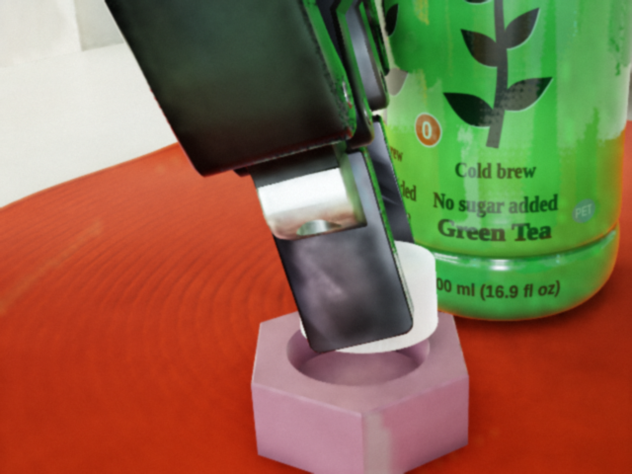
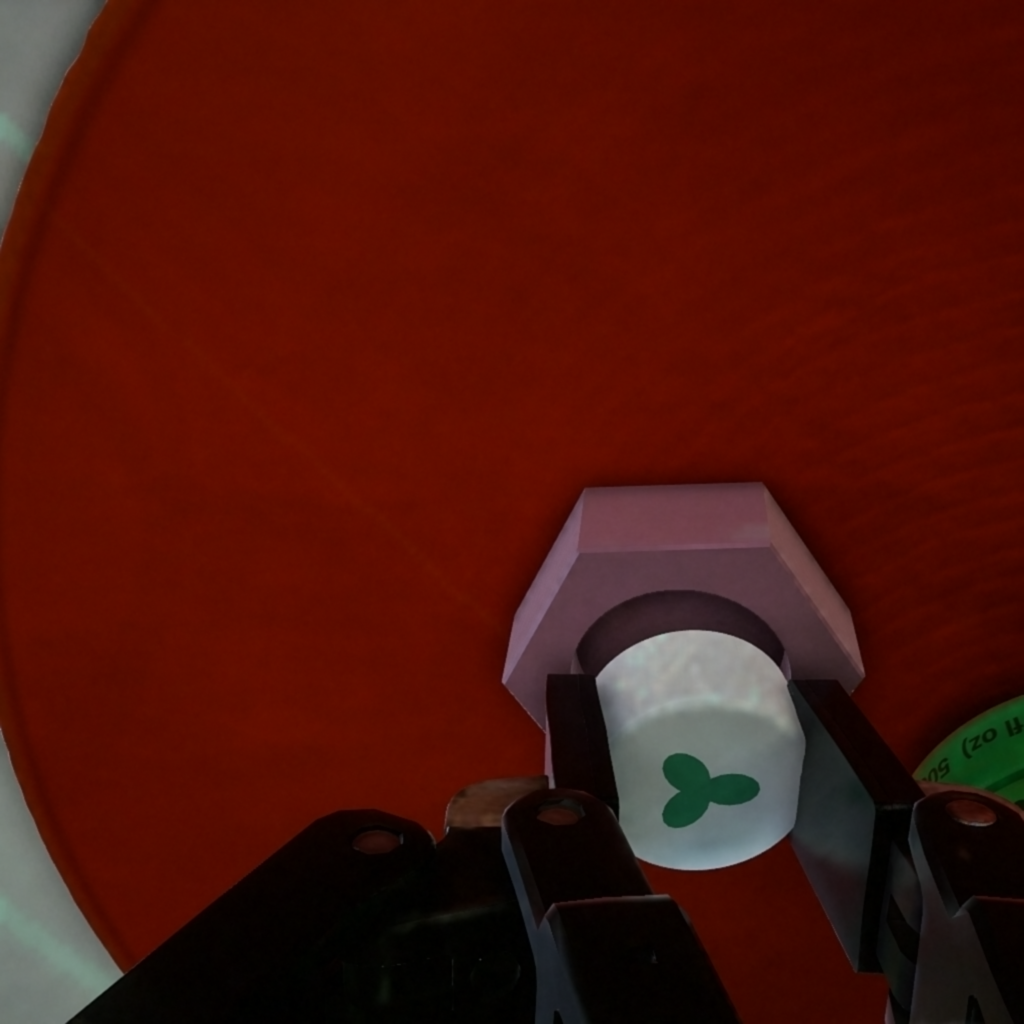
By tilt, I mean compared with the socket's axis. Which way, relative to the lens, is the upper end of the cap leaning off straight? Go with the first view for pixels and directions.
Away from the lens
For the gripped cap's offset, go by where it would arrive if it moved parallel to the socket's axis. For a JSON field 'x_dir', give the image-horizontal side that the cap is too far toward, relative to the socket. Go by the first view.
right
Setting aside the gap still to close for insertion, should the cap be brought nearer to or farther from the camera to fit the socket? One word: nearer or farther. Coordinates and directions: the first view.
nearer
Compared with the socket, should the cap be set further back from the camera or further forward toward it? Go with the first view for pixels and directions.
Further forward
